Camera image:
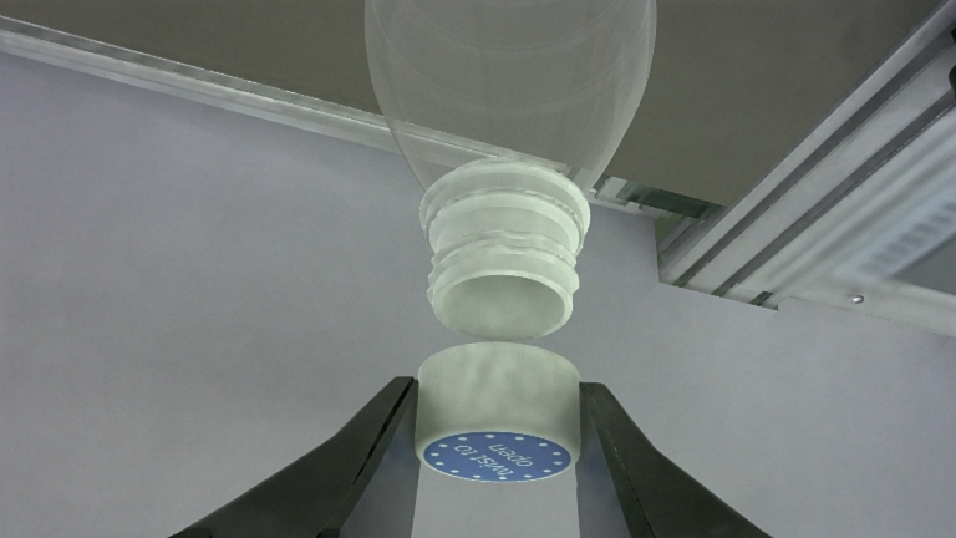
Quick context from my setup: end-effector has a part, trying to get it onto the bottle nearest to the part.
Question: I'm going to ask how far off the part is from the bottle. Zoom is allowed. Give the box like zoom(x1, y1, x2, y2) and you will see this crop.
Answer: zoom(360, 150, 660, 450)
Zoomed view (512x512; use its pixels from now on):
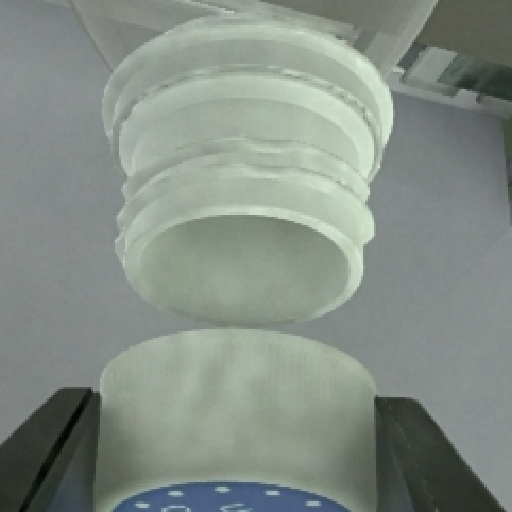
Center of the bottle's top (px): (243, 273)
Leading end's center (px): (237, 391)
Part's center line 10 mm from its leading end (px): (235, 477)
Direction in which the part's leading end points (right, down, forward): [0.04, -0.84, 0.54]
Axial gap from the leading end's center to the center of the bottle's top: 0.62 cm
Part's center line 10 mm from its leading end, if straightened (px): (234, 476)
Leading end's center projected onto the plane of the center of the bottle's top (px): (239, 340)

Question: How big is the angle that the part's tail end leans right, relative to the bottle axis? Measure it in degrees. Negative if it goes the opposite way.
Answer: 0

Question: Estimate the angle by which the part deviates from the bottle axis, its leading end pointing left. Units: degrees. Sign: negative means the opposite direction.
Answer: 0

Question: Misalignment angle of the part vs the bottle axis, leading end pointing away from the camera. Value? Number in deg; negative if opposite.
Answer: -1

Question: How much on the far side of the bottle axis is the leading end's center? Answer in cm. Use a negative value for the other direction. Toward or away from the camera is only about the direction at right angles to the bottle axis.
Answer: 1.50
